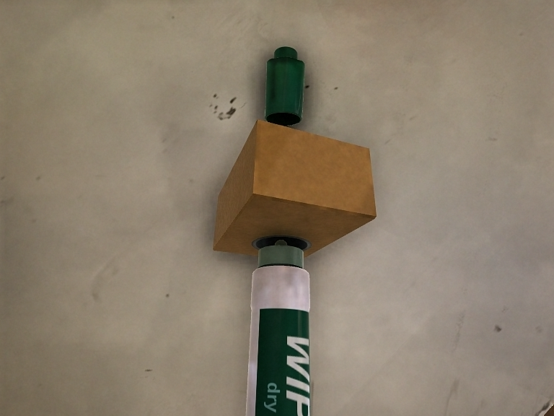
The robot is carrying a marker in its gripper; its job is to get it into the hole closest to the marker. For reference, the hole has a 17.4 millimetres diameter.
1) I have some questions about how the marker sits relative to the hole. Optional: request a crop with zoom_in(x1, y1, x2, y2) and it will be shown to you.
zoom_in(130, 116, 430, 416)
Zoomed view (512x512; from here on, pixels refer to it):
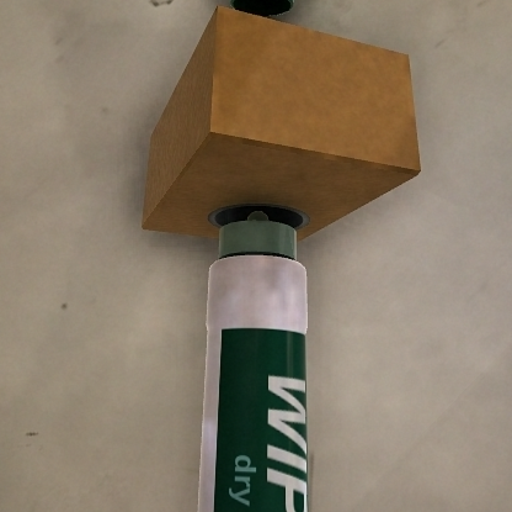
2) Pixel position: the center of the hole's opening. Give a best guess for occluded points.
x=258, y=220
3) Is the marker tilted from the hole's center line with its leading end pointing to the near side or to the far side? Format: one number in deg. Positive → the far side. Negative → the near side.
+1
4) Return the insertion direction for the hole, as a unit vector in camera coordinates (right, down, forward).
[0.02, -0.92, 0.40]
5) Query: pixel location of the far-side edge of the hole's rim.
x=258, y=232
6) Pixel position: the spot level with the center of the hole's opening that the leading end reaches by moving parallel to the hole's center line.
x=258, y=204
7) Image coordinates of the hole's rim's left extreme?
x=214, y=219
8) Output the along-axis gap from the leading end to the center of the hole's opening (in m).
0.0013
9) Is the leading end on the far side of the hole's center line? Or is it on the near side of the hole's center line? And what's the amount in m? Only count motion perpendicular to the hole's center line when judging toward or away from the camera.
0.0093 m to the near side
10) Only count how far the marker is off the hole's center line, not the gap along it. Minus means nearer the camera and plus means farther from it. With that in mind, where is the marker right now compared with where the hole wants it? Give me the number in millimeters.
-9.3 mm
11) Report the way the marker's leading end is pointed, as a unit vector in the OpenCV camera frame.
[0.02, -0.91, 0.42]
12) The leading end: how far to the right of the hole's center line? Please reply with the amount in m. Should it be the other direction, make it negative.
-0.0002
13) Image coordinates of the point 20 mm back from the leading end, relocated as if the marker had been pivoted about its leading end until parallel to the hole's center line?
x=255, y=326
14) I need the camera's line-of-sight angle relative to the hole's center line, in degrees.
73
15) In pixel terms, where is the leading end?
x=258, y=211
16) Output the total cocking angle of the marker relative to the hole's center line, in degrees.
1
